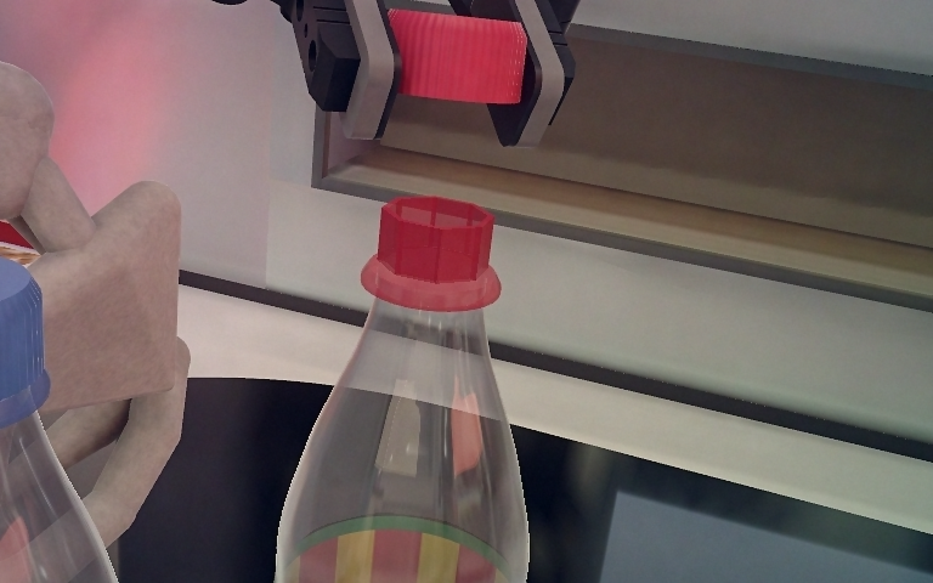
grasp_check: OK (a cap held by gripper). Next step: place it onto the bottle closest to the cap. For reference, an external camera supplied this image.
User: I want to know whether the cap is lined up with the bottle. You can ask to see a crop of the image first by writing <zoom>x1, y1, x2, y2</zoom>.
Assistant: <zoom>240, 0, 630, 390</zoom>
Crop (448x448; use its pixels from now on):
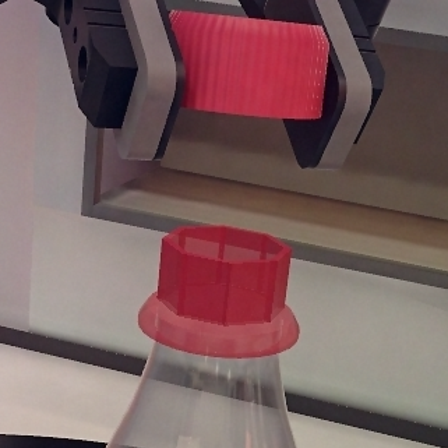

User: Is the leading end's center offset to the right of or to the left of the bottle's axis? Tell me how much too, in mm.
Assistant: 1 mm left

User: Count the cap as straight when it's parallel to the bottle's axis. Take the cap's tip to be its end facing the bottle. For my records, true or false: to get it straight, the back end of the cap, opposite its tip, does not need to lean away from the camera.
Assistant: True

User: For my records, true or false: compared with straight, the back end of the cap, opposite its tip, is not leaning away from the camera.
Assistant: False

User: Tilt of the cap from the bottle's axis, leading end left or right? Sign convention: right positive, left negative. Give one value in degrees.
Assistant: 0.3
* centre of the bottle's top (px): (227, 243)
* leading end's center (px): (238, 108)
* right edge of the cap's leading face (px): (320, 116)
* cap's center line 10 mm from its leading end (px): (243, 52)
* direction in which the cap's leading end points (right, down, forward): [-0.10, 0.96, 0.25]
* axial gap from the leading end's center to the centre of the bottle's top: 26 mm
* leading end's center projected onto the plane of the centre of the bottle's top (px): (224, 245)
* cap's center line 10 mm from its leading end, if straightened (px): (244, 52)
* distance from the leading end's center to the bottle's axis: 2 mm
